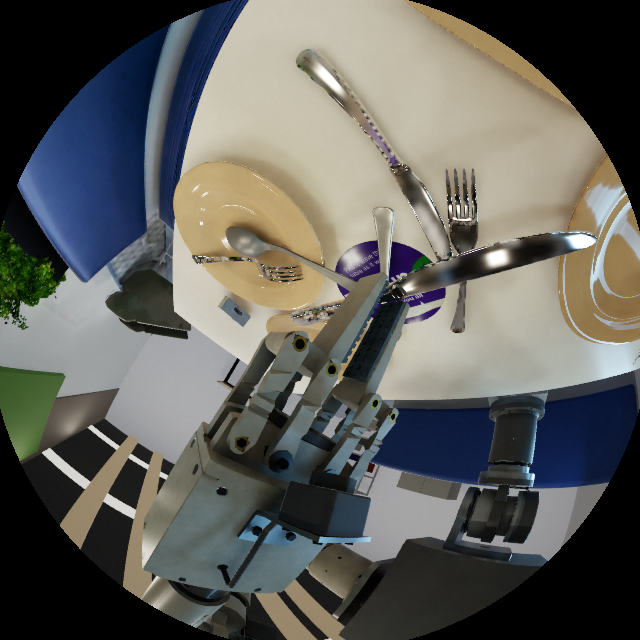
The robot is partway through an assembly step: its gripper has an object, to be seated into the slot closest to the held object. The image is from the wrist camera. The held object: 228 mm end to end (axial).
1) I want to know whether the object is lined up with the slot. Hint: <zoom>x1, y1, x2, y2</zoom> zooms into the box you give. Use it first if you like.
<zoom>220, 260, 370, 410</zoom>
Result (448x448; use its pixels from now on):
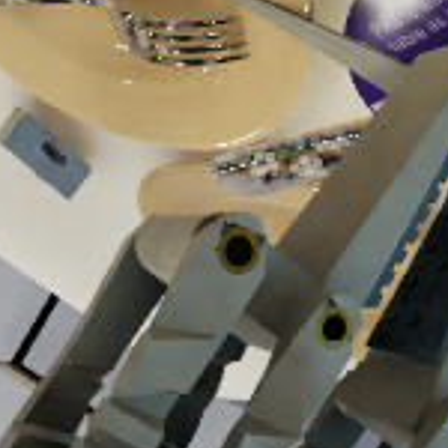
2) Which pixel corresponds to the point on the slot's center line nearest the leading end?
(226, 217)
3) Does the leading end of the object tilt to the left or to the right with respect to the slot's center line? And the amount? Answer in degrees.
Left, 6°
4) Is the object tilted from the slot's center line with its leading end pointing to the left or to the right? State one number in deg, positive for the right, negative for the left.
-6
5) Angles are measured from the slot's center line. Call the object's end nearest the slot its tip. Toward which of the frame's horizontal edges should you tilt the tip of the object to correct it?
Toward the top edge
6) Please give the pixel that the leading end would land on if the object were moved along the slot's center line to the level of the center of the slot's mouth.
(52, 136)
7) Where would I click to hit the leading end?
(224, 181)
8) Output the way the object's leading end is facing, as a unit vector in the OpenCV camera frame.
[-0.61, 0.16, 0.77]
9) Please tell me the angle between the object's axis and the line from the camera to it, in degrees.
33°
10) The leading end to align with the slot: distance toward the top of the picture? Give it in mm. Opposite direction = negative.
-12
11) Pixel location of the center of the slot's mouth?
(54, 154)
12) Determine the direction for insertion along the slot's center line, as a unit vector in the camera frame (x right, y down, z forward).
[-0.56, -0.12, 0.82]
